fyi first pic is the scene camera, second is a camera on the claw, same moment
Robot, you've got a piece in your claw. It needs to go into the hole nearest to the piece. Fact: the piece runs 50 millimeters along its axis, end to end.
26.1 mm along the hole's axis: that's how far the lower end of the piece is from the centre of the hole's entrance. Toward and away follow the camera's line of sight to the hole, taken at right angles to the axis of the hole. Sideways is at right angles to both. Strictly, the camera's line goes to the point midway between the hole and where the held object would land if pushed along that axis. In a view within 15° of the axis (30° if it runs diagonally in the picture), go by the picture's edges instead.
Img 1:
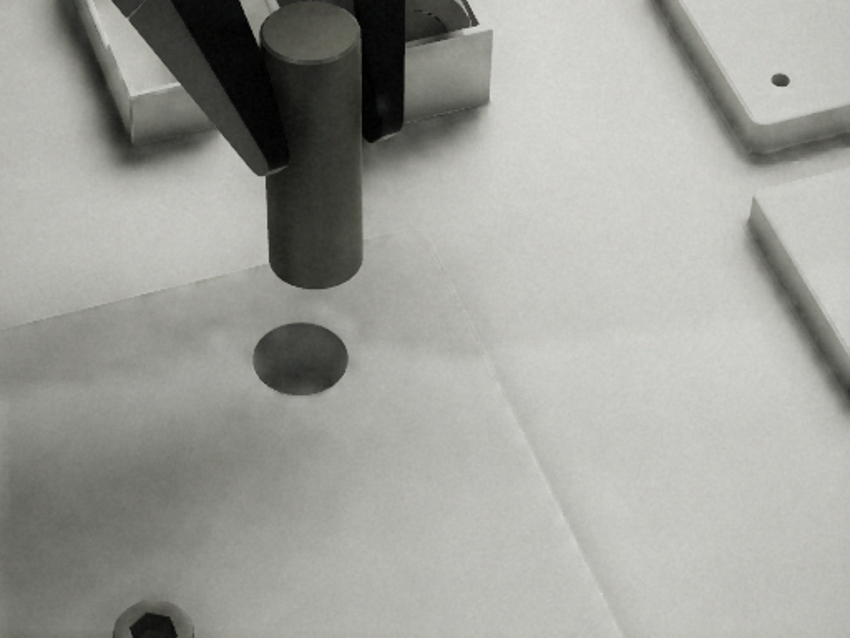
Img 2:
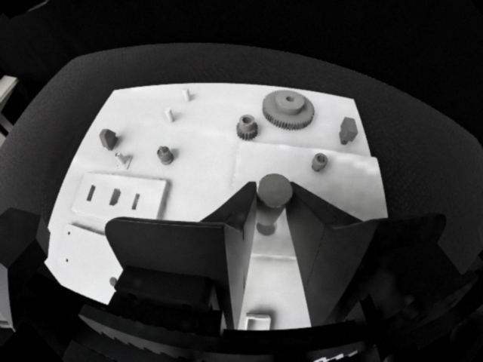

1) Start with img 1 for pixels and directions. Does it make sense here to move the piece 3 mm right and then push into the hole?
Not yet. That move goes the wrong way. Tilt the piece's upper end 5 deg towards the camera, pivoting on its leading end. Shift the piece 3 mm left. Then push it straight in.
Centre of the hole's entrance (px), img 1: (300, 358)
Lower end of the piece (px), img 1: (316, 259)
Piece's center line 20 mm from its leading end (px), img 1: (313, 170)
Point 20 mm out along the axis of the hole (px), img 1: (299, 283)
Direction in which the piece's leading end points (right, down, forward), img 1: [-0.01, 0.72, 0.69]
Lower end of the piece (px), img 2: (266, 214)
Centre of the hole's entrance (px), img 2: (266, 225)
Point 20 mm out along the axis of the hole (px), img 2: (269, 218)
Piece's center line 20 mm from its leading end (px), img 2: (269, 206)
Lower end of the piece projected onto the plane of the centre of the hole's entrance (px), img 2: (263, 223)
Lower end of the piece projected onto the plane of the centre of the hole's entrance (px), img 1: (316, 358)
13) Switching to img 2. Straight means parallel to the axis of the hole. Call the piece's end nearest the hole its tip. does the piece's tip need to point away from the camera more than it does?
no
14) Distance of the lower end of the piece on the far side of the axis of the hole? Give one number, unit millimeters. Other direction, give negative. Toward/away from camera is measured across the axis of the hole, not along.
0
